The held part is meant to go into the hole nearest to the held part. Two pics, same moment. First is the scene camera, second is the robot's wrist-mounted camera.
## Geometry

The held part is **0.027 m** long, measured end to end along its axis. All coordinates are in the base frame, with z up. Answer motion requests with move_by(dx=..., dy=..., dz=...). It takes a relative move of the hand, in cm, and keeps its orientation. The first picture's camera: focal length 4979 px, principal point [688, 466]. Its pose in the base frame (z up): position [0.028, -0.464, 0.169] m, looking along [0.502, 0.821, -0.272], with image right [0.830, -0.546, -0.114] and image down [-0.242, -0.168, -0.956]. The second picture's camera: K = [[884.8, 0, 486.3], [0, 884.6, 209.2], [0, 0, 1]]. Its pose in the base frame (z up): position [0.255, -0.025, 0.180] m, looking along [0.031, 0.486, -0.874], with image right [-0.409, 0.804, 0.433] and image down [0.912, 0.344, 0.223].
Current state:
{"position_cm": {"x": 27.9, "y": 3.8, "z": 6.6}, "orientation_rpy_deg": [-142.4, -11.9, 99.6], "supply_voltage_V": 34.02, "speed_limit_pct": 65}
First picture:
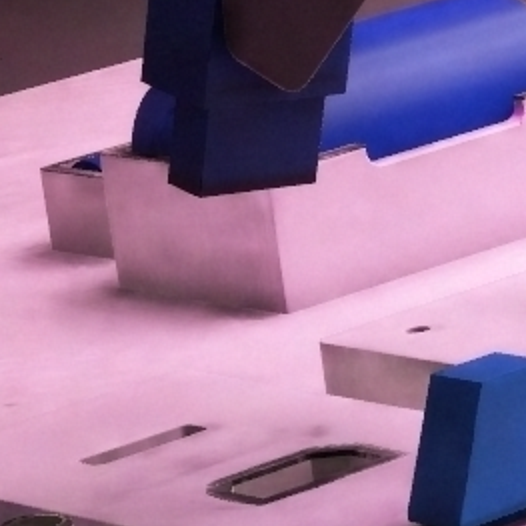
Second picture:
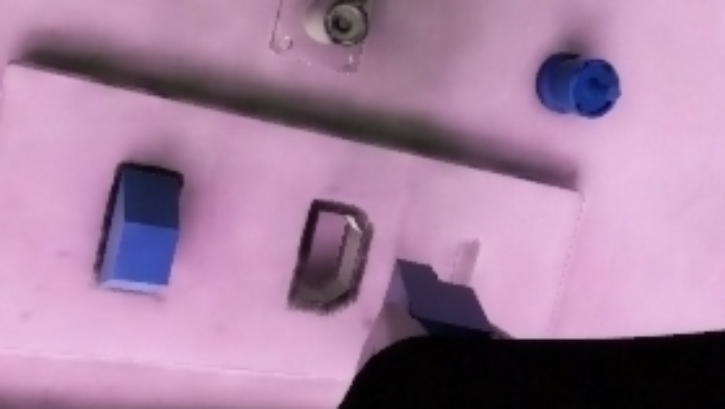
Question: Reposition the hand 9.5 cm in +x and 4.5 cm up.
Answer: move_by(dx=9.5, dy=0.0, dz=4.5)
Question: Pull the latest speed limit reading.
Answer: 65%
